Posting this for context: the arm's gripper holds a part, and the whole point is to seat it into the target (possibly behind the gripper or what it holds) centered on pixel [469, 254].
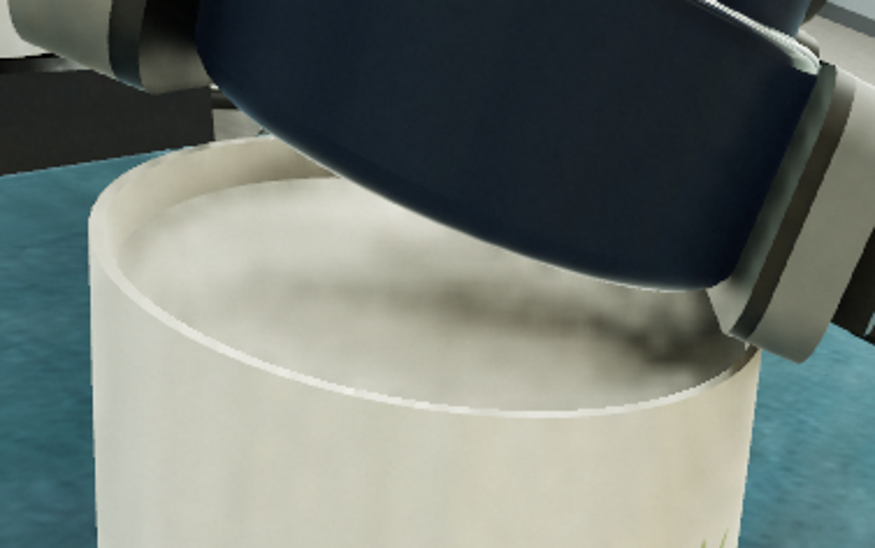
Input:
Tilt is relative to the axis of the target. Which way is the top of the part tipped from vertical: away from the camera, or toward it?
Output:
away

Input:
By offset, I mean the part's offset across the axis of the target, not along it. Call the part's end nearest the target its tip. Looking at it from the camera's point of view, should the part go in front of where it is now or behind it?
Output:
behind

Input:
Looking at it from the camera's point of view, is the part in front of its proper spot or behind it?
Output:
front

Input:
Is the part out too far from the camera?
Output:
No

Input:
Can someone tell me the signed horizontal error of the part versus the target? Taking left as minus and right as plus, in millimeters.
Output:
+1 mm

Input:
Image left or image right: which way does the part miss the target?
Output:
Image right

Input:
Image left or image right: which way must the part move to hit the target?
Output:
Image left

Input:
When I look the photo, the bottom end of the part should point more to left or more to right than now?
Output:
right

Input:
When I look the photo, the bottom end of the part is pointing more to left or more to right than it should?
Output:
left
